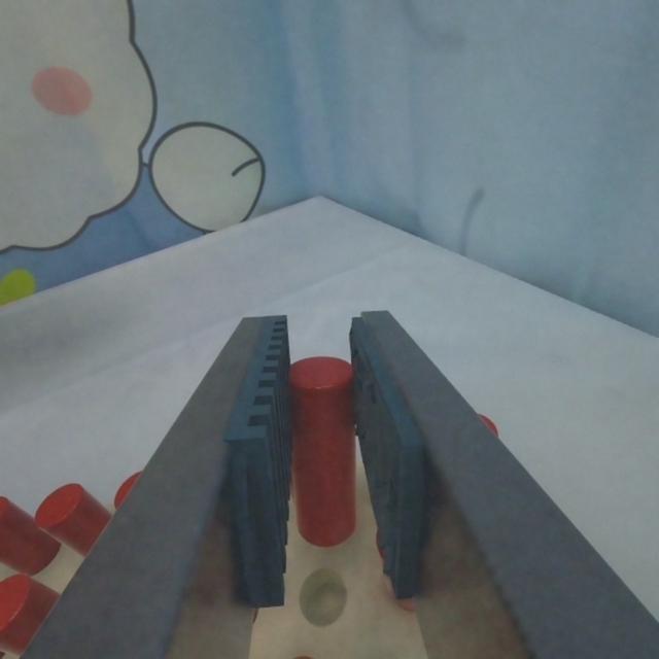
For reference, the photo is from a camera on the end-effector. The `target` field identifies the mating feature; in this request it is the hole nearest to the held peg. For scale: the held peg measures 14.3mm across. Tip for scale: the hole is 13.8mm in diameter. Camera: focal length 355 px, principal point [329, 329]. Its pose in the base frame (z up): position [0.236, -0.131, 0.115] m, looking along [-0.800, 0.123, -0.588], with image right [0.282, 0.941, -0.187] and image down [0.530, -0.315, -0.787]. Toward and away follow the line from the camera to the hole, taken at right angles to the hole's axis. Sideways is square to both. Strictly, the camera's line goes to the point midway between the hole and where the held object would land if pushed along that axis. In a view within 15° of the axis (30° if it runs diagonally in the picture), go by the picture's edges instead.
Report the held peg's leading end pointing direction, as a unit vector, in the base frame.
[0.24, -0.22, -0.94]
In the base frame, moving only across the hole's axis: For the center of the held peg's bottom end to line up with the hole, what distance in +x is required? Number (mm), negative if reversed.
1.3
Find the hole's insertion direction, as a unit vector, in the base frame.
[0.00, 0.00, -1.00]
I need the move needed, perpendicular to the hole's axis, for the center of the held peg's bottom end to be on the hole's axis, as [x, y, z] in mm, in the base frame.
[1.3, -9.1, 0.0]
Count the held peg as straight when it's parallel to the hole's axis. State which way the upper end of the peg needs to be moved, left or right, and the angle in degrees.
Left, 16 degrees
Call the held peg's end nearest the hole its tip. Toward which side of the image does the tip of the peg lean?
Left
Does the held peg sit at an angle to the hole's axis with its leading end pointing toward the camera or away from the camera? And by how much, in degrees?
toward, 11°
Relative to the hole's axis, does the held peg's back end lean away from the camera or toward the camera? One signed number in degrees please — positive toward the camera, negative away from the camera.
-11
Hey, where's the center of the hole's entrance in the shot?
[322, 595]
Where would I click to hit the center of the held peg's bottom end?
[326, 521]
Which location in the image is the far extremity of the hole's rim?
[311, 572]
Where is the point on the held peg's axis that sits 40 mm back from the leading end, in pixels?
[319, 371]
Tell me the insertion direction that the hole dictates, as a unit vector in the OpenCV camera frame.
[0.19, 0.79, 0.59]
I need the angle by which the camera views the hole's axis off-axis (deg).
20°
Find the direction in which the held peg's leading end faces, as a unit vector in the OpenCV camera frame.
[0.03, 0.94, 0.33]
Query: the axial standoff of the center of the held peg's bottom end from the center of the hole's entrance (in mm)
36.2 mm
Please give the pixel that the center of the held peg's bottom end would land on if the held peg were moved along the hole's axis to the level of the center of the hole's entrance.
[349, 578]
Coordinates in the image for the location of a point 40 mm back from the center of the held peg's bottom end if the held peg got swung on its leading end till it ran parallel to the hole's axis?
[282, 413]
